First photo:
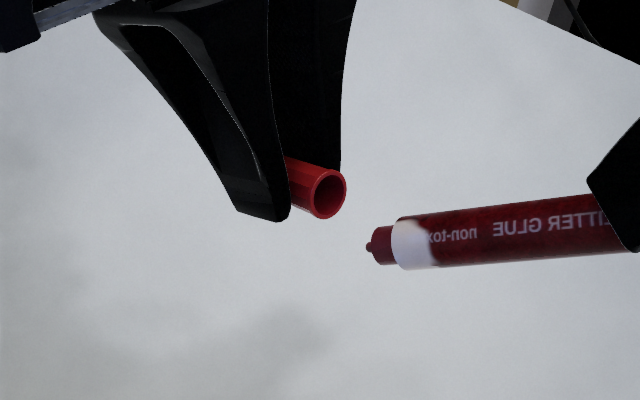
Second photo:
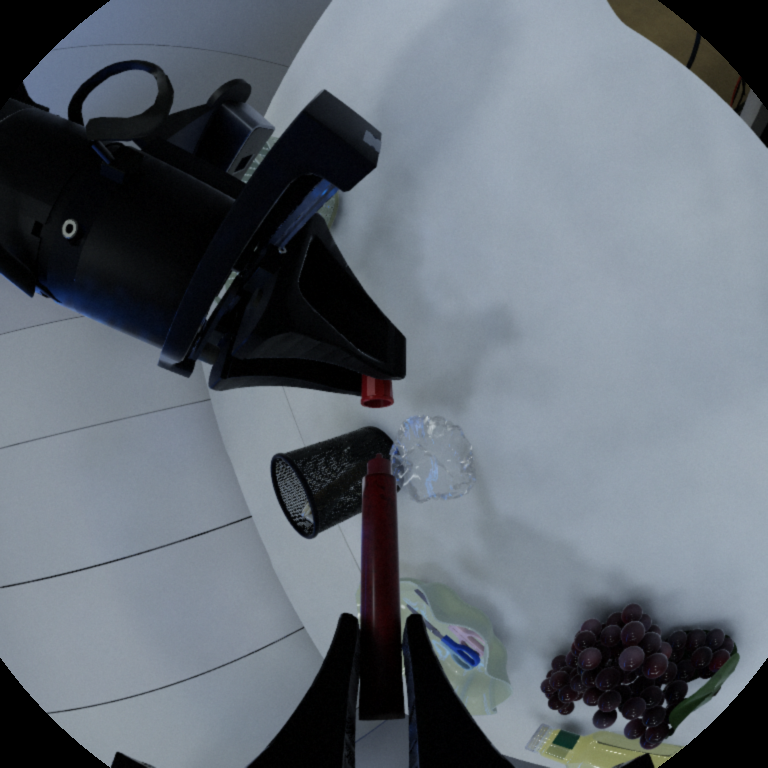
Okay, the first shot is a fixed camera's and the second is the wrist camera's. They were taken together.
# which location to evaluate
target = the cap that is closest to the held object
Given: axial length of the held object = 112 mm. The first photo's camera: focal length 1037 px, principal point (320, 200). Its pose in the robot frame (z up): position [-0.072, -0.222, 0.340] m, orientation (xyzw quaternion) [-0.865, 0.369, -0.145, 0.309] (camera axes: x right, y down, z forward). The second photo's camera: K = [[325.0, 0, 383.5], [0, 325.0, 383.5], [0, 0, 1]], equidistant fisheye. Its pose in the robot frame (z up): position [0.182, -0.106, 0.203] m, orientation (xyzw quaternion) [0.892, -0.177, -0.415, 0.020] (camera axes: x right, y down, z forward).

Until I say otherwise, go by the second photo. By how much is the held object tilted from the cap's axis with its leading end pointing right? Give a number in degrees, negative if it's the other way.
+1

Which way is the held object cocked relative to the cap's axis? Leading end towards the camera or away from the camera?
away

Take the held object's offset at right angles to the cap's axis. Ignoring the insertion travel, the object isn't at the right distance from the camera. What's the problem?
It's too far from the camera.

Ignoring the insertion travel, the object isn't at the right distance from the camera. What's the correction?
Bring it closer to the camera.

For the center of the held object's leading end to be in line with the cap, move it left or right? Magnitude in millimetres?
left, 0.1 mm

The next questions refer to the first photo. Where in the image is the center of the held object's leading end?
(366, 247)

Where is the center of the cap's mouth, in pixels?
(328, 195)

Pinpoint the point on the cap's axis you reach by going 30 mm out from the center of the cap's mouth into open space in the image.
(407, 224)

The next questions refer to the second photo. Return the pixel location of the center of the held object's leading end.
(379, 453)

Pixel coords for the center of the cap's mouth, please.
(377, 403)

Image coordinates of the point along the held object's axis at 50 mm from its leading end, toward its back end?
(380, 564)

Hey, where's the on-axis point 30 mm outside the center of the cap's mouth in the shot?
(379, 472)

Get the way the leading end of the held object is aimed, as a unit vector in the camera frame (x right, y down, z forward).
[-0.01, -0.74, 0.68]

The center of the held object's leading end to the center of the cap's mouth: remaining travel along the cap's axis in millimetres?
20.4 mm

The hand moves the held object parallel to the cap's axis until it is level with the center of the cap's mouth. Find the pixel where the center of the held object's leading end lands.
(377, 409)

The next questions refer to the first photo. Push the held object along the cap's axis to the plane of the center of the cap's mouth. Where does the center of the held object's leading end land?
(315, 226)
